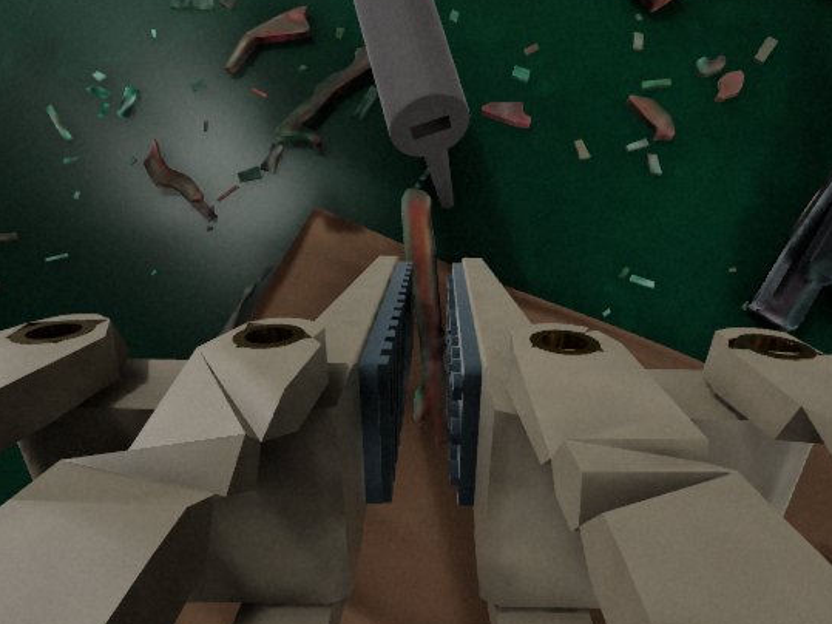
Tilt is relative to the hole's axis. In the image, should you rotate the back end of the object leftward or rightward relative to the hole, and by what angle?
Rightward, 9°

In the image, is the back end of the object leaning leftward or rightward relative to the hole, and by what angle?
Leftward, 9°

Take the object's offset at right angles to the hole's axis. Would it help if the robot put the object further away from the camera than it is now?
No

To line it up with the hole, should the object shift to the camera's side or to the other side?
the camera's side

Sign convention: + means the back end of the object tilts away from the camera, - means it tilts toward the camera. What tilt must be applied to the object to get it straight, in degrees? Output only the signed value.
-10

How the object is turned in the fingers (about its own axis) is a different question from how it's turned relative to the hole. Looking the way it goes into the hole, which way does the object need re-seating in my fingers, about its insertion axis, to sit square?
Clockwise

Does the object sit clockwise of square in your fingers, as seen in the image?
No

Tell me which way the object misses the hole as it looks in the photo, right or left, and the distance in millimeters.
Left, 7.2 millimeters

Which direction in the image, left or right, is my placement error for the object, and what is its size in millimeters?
Left, 7.2 mm
